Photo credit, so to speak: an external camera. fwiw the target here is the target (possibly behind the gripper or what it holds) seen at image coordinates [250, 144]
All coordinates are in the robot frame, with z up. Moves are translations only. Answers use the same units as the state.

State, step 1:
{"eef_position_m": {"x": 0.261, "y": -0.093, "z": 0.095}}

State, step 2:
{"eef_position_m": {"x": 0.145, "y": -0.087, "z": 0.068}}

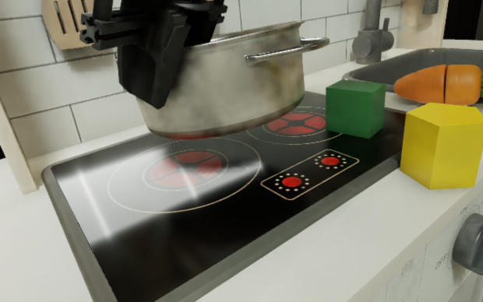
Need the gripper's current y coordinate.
-0.087 m
